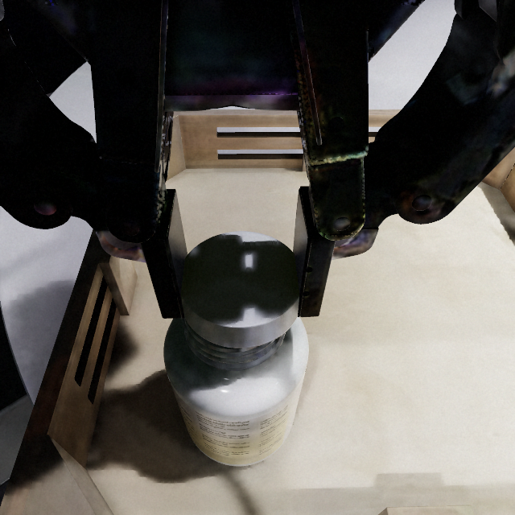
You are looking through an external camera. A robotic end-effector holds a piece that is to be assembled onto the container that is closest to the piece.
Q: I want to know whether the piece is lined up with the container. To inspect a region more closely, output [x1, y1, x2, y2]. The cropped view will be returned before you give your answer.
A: [140, 230, 330, 420]
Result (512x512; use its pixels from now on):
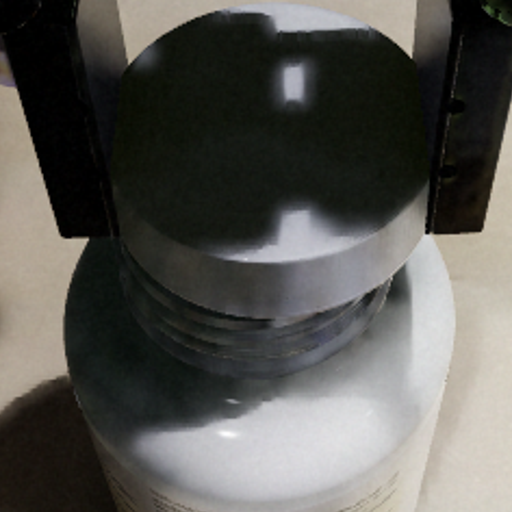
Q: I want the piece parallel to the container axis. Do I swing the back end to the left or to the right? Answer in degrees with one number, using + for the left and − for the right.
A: 0
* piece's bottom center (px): (273, 176)
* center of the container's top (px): (256, 201)
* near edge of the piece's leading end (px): (280, 319)
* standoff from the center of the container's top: 4.6 mm
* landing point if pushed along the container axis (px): (274, 198)
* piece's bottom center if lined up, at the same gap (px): (255, 179)
